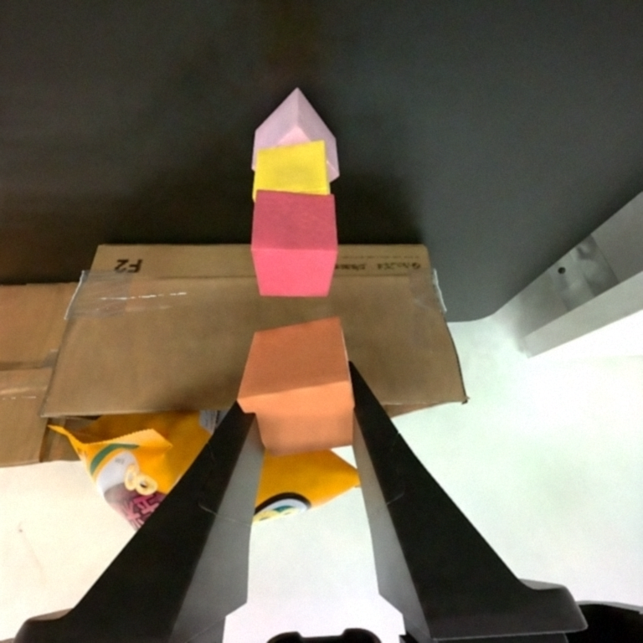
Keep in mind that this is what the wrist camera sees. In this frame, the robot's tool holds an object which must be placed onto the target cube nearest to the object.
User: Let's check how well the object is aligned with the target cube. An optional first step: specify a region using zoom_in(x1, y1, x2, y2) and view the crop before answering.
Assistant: zoom_in(200, 200, 490, 490)
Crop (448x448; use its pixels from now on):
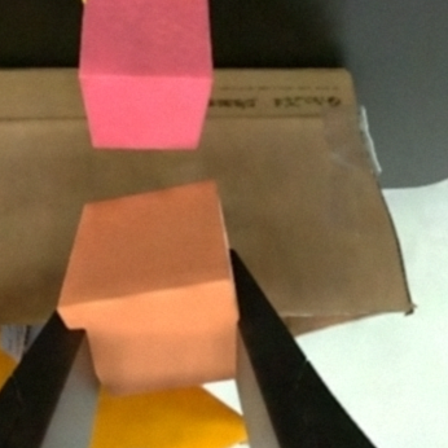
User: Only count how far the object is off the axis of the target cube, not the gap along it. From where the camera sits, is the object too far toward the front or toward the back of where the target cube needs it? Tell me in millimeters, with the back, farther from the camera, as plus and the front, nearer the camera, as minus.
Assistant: +9 mm
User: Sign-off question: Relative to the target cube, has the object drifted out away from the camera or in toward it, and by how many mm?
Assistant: Out away from the camera, 9 mm
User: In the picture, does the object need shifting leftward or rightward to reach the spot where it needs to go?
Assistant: It needs shifting leftward.
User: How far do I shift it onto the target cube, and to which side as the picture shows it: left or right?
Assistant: 5 mm to the left
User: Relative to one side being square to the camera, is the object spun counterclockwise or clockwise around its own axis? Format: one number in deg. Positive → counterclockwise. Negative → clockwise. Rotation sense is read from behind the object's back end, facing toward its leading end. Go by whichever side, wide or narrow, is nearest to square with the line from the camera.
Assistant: 14
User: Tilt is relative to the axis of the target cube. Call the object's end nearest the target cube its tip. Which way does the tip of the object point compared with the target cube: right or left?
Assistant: Right
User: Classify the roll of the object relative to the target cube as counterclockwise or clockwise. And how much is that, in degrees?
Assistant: Counterclockwise, 16 deg
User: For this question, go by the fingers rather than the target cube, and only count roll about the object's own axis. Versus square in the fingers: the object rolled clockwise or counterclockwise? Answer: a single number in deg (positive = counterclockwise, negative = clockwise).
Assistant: 10
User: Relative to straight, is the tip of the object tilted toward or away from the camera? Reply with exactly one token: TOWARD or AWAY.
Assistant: AWAY
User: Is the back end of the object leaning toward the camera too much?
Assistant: Yes
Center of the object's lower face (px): (164, 238)
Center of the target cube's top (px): (146, 118)
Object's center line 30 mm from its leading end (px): (162, 328)
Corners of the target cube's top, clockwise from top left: (77, 75), (215, 80), (197, 150), (92, 148)
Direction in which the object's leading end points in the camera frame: [-0.04, -0.58, 0.81]
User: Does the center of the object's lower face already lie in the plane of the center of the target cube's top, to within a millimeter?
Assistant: No
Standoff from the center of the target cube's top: 34 mm
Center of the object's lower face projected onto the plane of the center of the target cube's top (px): (162, 135)
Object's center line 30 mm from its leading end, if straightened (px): (165, 350)
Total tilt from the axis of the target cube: 30 deg
